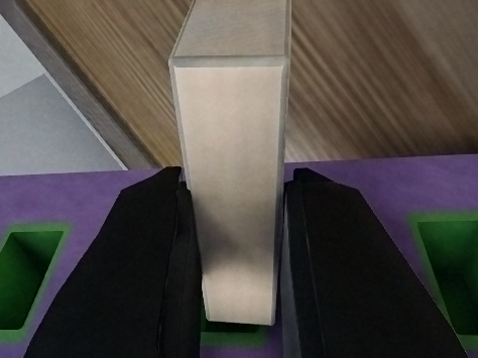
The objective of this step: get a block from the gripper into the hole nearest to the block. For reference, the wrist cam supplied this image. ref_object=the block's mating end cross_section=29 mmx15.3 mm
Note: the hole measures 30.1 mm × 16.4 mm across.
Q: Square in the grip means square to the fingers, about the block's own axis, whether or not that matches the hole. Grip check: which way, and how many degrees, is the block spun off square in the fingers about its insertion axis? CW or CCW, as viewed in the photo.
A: CW 4.7°
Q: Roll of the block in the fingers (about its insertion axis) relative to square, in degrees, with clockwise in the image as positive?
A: 4.7°
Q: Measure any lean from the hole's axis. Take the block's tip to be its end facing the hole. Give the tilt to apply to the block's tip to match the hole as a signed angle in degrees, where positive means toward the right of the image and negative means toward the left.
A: +3.7°
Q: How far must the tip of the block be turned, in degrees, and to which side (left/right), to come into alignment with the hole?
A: 3.7 degrees, right
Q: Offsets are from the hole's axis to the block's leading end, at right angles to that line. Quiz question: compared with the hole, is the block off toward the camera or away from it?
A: Toward it
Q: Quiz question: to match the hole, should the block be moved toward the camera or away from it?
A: Away from it
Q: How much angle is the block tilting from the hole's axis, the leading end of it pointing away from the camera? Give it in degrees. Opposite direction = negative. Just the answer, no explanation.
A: -1.1
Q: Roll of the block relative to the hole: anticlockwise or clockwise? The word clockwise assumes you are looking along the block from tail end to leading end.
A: Clockwise
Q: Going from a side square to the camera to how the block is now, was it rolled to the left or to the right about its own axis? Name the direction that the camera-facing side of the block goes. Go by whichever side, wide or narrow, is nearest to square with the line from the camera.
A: Left
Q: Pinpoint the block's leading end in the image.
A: (244, 270)
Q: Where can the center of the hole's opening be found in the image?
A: (226, 274)
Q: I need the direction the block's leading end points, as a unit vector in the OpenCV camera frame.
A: [0.07, 0.74, 0.67]
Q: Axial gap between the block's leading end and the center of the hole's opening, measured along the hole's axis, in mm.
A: 1.3 mm
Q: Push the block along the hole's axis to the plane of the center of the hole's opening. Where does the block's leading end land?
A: (245, 273)
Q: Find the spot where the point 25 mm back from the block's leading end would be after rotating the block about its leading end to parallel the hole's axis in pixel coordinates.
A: (235, 196)
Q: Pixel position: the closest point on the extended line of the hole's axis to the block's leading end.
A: (225, 270)
